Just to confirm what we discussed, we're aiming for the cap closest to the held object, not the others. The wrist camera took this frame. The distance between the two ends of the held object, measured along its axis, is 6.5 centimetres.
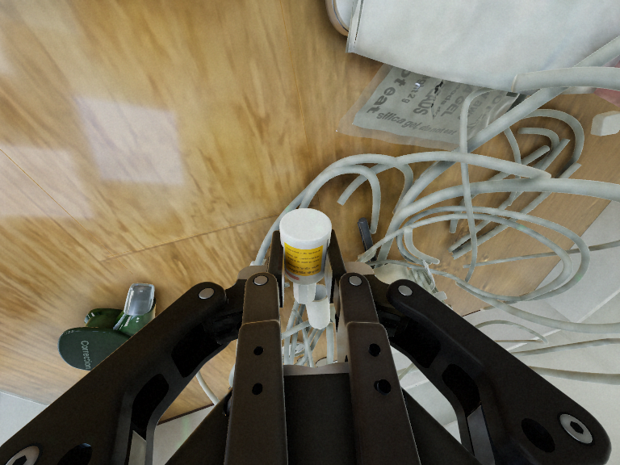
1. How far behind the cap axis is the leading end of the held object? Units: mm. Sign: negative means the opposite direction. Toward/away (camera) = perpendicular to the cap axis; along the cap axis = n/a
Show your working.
Leading end at (304, 294), cap at (316, 292)
Gap along the axis ≈ 7.9 mm
Pushed straight in, it lands at (305, 303)
Its miss has a component of 9.3 px toward the viewer
Scale that way ≈ 1.0 px/mm
Offset = 9.3 / 1.0 = 9.3 mm
Answer: -9.3
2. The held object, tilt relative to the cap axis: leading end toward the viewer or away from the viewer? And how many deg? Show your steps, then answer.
If it were straight, the held object would be seen about 47° from end-on
It's seen about 31° from end-on
Its back end leans 47 - 31 = 16° toward the viewer, so its leading end points away from the viewer
Answer: Away, 16°
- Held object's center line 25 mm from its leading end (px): (305, 272)
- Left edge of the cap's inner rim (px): (305, 293)
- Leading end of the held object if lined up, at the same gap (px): (315, 284)
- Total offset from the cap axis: 12.5 mm
